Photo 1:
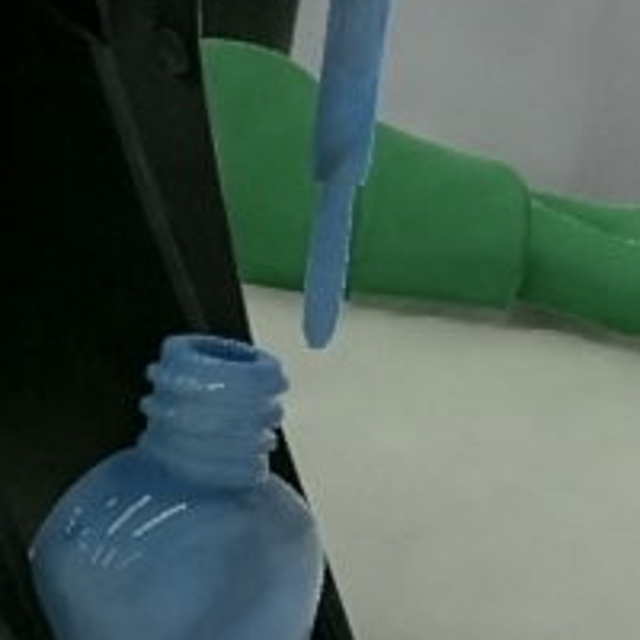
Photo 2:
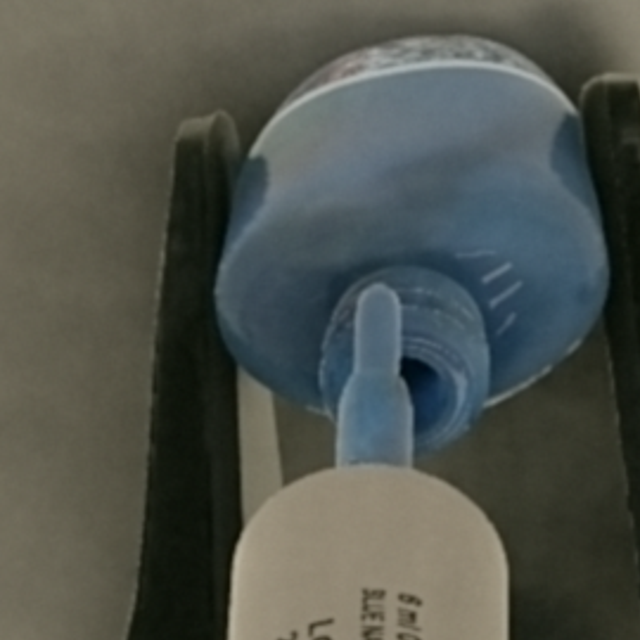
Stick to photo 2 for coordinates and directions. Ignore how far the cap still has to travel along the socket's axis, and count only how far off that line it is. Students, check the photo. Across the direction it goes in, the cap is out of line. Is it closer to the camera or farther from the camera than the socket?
Closer
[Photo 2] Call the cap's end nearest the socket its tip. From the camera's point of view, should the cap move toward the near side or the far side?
Toward the far side.
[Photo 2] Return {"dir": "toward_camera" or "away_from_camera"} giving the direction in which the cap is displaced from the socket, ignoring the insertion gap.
{"dir": "toward_camera"}
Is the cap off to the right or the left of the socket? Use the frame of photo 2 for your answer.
It's off to the left.
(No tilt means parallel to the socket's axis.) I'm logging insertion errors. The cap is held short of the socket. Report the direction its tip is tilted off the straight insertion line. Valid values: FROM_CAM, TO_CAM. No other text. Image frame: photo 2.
TO_CAM
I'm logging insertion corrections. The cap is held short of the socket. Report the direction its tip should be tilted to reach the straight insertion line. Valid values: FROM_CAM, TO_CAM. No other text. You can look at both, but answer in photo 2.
FROM_CAM
